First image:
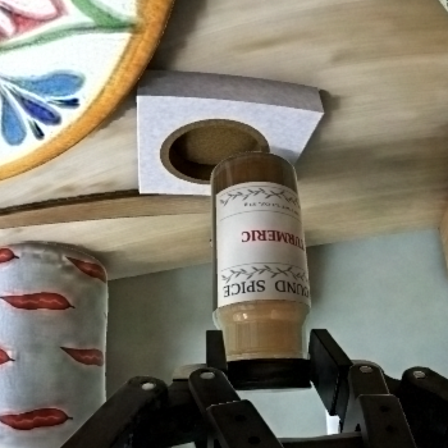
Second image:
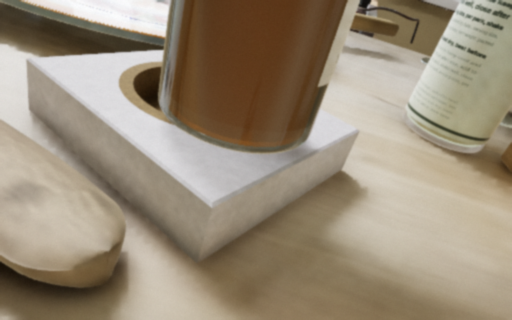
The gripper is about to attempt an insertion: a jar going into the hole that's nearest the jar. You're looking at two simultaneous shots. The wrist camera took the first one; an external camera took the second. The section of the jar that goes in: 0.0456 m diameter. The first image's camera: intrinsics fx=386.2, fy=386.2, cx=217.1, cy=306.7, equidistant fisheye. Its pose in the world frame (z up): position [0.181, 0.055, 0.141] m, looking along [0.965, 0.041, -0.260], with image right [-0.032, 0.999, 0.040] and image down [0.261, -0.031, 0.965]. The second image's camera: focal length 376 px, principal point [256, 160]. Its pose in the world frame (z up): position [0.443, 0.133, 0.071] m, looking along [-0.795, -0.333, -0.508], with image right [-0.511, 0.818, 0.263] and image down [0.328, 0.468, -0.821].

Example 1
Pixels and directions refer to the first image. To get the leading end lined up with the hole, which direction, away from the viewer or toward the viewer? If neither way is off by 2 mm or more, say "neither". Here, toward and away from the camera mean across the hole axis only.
Toward
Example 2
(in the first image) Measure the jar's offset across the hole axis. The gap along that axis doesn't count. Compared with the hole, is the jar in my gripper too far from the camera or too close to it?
It's too far from the camera.
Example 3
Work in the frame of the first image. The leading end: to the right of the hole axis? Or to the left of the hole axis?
Right
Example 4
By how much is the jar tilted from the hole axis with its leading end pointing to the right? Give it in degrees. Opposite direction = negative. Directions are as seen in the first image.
1
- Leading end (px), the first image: [253, 174]
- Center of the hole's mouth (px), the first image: [214, 155]
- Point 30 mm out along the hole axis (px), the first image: [217, 205]
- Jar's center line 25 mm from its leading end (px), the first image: [256, 215]
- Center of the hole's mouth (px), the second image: [204, 93]
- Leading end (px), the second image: [235, 116]
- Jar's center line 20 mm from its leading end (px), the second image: [251, 51]
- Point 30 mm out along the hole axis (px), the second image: [222, 4]
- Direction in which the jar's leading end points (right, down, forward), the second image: [-0.24, 0.83, 0.50]
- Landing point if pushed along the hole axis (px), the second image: [232, 128]
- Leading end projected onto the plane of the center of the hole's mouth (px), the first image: [252, 168]
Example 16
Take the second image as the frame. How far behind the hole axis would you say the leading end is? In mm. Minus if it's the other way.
-21
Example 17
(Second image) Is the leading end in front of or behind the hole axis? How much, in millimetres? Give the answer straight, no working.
21 mm in front
